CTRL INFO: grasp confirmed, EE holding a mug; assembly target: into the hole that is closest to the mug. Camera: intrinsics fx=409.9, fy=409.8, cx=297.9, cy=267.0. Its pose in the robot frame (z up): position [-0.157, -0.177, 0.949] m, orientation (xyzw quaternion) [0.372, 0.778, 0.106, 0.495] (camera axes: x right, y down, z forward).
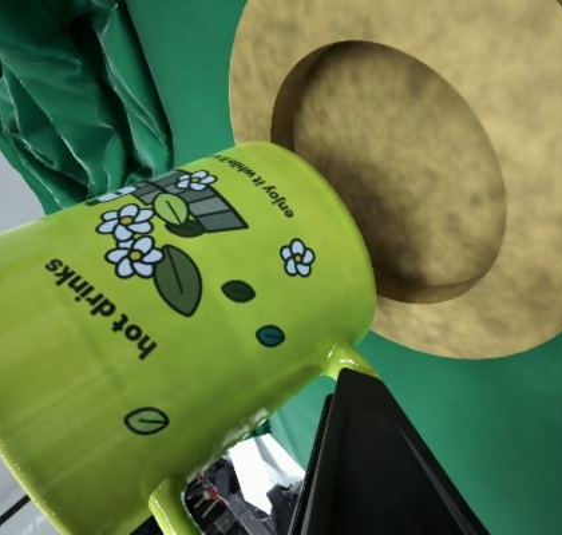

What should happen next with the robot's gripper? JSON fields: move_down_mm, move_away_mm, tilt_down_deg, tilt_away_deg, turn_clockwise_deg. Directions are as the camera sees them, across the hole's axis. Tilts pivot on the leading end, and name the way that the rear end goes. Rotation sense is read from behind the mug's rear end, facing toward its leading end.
{"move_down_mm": -1.2, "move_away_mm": -31.9, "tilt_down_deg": 5, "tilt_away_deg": 0, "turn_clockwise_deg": 0}

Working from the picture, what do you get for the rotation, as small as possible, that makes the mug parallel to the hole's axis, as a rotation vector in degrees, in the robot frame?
[-5, 2, 0]

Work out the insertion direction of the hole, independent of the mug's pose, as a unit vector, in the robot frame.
[0.00, 0.00, -1.00]

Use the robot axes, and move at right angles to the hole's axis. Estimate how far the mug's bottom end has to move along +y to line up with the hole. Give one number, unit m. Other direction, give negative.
0.008

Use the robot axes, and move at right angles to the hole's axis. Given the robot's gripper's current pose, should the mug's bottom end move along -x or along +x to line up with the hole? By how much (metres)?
0.031 m -x

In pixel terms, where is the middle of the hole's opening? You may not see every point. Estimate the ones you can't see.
[365, 192]

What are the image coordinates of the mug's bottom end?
[292, 249]

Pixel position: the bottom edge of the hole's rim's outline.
[443, 302]

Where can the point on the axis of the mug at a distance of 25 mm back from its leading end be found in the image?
[238, 281]

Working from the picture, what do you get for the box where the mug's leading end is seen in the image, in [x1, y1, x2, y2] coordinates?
[227, 139, 378, 343]

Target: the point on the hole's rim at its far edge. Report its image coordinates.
[305, 235]

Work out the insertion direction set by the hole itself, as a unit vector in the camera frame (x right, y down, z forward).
[0.69, -0.53, 0.49]

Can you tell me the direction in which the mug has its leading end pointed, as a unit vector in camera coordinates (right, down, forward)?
[0.74, -0.46, 0.49]

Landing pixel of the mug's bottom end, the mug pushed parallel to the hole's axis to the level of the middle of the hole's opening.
[322, 227]

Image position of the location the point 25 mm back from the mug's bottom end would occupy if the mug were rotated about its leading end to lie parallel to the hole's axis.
[241, 286]
